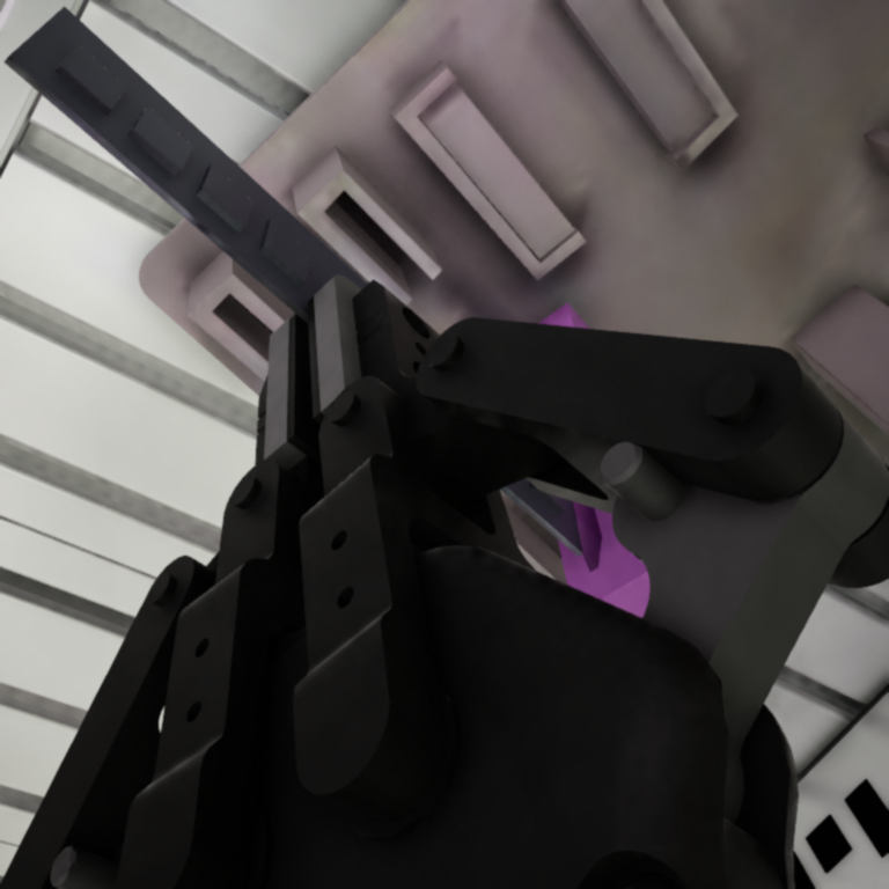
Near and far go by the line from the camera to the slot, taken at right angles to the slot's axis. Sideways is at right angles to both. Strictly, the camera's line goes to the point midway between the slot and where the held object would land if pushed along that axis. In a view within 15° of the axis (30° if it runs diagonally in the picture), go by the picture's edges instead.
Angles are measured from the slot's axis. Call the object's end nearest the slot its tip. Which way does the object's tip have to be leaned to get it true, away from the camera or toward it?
Away

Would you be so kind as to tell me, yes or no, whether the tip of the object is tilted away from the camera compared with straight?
No

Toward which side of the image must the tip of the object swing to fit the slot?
Left

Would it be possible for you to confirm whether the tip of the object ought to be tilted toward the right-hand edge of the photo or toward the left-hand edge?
It ought to be tilted toward the left-hand edge.

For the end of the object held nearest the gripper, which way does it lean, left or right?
left

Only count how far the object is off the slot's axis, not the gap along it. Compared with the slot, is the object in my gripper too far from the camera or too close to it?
It's too far from the camera.

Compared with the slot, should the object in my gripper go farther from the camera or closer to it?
It should go closer to the camera.

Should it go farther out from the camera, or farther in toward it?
Farther in toward the camera, 1.5 mm.
